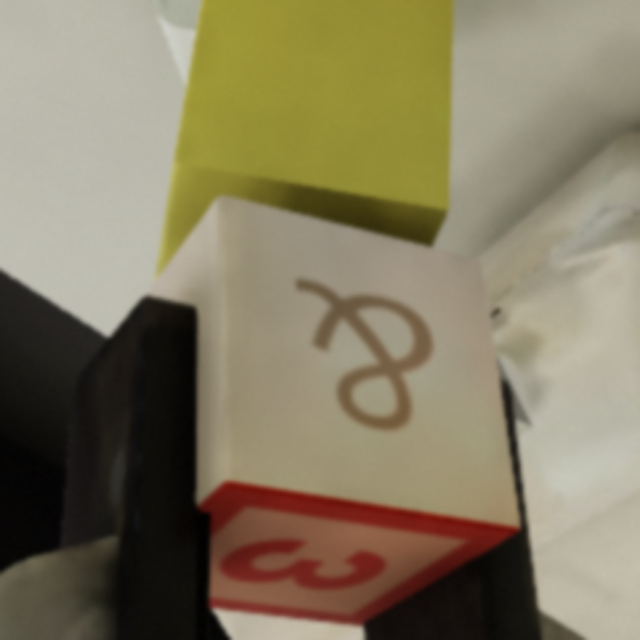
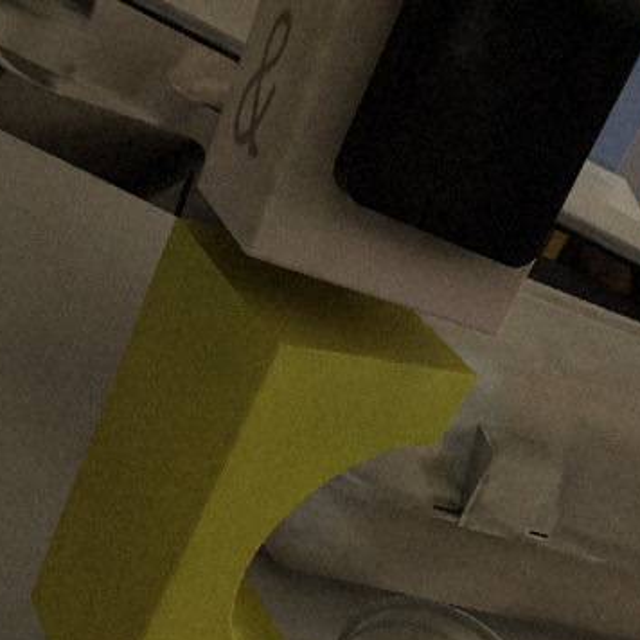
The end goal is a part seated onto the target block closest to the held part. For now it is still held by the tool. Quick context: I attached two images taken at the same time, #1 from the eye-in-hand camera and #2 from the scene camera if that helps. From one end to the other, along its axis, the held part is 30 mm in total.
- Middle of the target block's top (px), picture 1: (288, 266)
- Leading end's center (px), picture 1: (290, 299)
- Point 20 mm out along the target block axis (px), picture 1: (271, 426)
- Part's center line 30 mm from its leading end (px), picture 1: (304, 565)
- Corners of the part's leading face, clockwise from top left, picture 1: (218, 190), (485, 257), (346, 384), (110, 337)
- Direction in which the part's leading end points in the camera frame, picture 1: [-0.03, -0.85, 0.52]
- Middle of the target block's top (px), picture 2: (326, 295)
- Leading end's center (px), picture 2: (338, 259)
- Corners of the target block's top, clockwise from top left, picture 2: (173, 213), (361, 259), (481, 377), (278, 344)
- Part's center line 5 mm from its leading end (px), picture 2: (354, 218)
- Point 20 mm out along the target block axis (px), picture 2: (403, 135)
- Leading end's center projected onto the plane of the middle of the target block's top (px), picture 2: (322, 292)
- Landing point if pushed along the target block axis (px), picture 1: (293, 265)
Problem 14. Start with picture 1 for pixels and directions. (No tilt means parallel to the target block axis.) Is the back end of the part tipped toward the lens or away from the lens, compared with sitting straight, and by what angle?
Away from the lens, 2°
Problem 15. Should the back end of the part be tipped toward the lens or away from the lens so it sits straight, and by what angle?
Toward the lens, 2°
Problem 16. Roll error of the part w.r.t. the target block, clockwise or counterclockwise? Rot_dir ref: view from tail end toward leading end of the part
Clockwise
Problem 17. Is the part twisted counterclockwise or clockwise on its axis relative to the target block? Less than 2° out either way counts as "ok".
Clockwise
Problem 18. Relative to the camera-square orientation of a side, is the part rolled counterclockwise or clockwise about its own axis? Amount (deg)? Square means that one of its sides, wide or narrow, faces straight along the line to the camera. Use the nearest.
Clockwise, 28°
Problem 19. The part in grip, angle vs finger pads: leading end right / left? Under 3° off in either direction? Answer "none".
none
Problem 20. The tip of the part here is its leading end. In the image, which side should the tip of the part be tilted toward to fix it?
Right
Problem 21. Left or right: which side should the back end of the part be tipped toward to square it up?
Left
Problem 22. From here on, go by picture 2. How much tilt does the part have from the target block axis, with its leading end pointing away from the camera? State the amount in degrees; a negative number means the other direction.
-7
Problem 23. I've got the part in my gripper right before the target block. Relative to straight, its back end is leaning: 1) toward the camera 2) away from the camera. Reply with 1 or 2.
2
